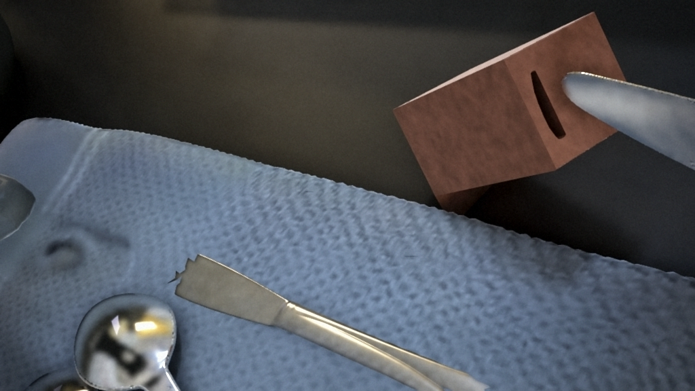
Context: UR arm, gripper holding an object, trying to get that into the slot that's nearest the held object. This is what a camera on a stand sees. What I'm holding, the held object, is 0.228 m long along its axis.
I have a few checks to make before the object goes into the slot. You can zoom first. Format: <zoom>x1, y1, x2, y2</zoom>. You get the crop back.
<zoom>435, 0, 695, 260</zoom>
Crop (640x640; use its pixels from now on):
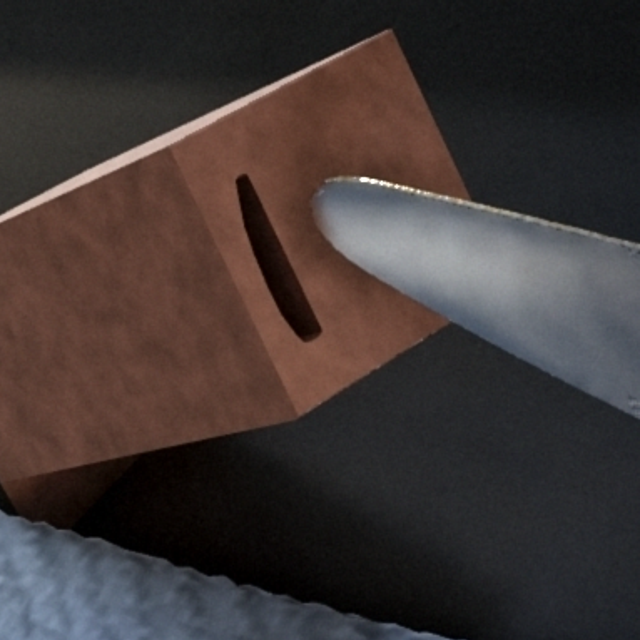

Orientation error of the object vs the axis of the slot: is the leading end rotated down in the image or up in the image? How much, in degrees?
up, 31°

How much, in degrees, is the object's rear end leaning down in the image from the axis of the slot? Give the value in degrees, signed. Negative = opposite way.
31

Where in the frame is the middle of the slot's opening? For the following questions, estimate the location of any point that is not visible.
(272, 260)

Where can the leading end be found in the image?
(311, 202)

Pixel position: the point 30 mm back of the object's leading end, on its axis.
(554, 304)

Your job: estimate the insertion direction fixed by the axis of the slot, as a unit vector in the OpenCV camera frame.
[-0.40, 0.11, 0.91]

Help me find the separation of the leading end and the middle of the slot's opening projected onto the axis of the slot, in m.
0.0075 m

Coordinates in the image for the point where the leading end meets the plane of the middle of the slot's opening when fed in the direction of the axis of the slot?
(264, 219)
